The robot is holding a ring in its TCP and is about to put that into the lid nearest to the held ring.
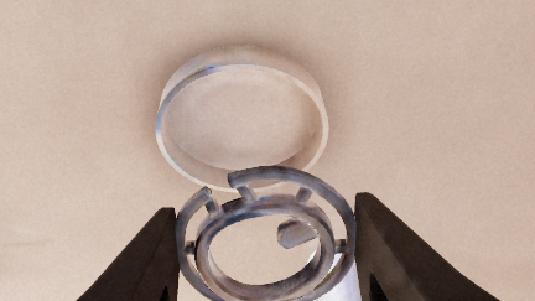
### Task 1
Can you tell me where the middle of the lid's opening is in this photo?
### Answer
(241, 134)
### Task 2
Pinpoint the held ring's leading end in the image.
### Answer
(261, 238)
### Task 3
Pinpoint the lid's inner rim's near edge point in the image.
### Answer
(239, 68)
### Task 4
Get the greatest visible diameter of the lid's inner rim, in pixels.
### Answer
162 px
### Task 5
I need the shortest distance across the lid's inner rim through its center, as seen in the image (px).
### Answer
119 px
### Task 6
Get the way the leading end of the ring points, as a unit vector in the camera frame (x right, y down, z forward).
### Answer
[0.03, -0.42, 0.91]
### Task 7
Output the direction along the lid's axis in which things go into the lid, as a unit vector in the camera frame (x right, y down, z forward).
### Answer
[0.02, -0.54, 0.84]
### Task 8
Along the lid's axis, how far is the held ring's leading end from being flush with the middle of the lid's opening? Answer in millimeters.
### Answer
37 mm
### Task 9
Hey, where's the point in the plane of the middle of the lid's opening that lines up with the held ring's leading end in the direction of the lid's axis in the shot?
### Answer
(255, 119)
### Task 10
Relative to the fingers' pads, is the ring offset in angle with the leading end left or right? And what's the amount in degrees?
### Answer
left, 0.2°
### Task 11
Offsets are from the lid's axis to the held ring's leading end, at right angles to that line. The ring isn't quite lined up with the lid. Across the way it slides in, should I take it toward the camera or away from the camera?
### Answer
away
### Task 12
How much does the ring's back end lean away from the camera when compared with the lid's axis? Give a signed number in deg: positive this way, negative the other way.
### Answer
-7.8
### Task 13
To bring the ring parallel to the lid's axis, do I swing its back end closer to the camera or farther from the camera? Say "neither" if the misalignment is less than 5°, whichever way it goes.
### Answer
farther
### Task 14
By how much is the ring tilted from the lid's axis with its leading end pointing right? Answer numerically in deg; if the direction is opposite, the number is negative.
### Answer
0.5
